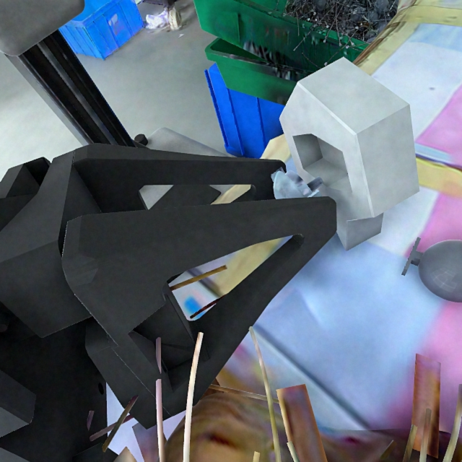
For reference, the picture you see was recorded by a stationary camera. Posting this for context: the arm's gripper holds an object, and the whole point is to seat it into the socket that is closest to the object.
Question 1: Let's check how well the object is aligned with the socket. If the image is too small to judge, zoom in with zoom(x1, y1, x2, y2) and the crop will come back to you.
zoom(240, 100, 420, 280)
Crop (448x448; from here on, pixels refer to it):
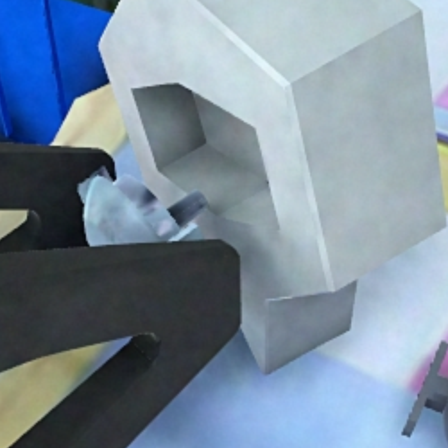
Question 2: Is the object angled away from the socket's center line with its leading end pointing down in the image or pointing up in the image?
up
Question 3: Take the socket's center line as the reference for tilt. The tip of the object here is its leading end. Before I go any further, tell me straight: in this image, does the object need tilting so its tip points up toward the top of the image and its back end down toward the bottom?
No
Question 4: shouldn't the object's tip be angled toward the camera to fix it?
no
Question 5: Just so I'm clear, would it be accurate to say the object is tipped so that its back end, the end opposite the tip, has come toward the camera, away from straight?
No
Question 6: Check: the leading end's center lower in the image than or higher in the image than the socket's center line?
lower
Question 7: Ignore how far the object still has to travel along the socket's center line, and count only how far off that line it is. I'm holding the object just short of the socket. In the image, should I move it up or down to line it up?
up
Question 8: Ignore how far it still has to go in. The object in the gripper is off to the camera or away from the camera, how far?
Away from the camera, 2.2 mm.
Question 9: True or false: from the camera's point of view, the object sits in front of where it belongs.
False
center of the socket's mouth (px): (198, 152)
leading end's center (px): (201, 198)
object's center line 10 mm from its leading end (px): (148, 237)
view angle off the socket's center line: 67 degrees
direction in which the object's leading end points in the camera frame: [0.80, -0.59, -0.06]
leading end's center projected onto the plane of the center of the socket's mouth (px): (213, 192)
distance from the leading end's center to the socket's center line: 6.6 mm
